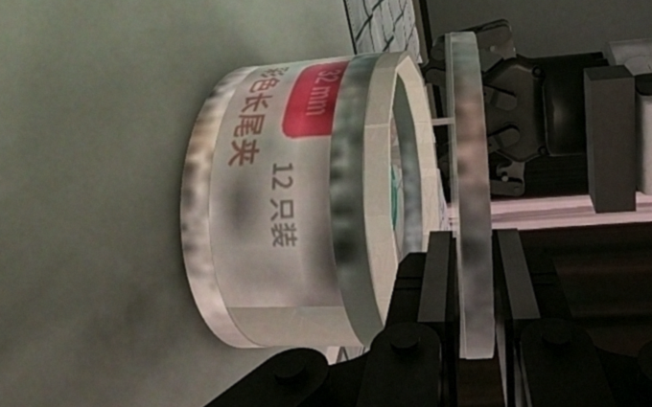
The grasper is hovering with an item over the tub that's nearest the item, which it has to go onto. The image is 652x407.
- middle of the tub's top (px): [419, 192]
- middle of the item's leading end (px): [452, 186]
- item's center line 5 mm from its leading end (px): [467, 185]
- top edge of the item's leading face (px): [445, 39]
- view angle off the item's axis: 89 degrees
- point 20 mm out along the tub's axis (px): [476, 188]
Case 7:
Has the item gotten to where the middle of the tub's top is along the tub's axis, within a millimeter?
no
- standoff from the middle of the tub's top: 13 mm
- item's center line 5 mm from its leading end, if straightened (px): [467, 185]
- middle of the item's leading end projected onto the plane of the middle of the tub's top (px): [414, 188]
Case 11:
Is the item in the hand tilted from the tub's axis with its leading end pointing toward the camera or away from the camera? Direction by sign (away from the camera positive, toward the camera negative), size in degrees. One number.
-6
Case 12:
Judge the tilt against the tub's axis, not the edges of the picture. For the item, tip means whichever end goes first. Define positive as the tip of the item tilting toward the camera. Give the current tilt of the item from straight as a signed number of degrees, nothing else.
6
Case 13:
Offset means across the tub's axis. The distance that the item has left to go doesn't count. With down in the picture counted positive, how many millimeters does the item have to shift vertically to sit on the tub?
1 mm
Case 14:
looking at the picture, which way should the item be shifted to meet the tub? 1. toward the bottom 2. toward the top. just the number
1
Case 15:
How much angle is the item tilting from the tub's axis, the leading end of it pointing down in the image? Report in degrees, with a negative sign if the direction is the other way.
-1
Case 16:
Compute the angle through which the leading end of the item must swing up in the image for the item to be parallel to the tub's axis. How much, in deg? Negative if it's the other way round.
-1
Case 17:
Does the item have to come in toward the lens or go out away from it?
out
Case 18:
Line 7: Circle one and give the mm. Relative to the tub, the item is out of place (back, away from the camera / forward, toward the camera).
Forward, toward the camera, 9 mm
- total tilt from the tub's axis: 6 degrees
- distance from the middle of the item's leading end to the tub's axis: 9 mm
